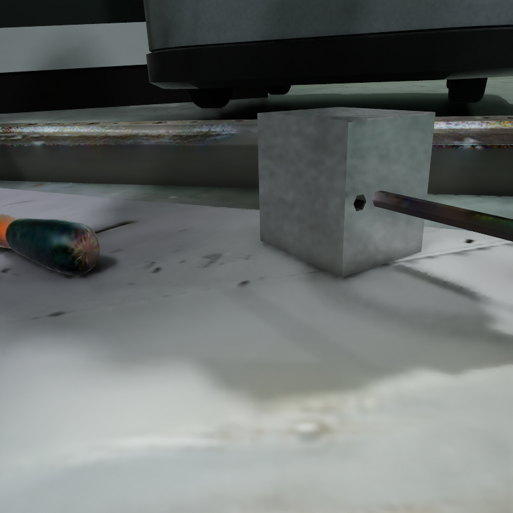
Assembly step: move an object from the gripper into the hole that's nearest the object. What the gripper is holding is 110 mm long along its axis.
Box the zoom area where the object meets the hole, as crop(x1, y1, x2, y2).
crop(320, 130, 460, 270)
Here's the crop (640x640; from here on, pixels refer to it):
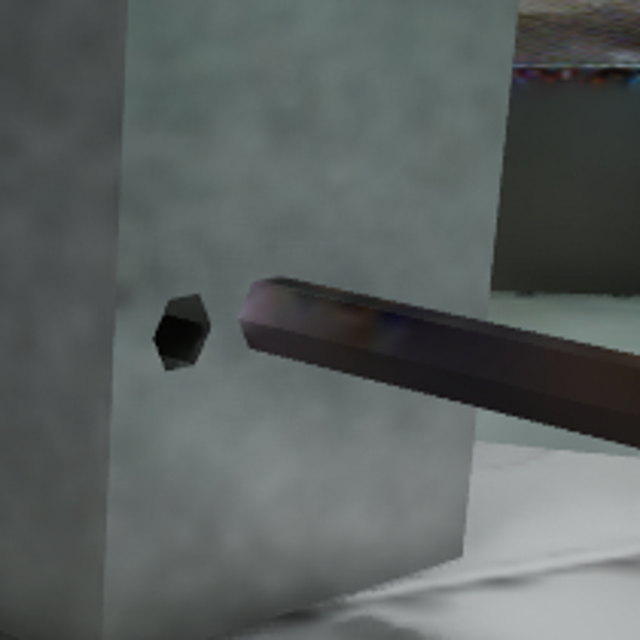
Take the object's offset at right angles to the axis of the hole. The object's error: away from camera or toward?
Toward the camera.
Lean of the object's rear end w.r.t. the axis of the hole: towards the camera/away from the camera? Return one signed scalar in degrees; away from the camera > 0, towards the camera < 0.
0
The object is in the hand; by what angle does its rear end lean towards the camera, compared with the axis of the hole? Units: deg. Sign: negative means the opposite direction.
0
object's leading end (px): (263, 312)
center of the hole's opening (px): (182, 332)
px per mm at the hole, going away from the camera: 9.2
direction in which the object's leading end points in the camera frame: [-0.56, -0.27, 0.78]
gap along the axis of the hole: 8 mm
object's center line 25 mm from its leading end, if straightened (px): (564, 386)
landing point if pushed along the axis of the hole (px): (179, 291)
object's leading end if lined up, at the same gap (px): (266, 354)
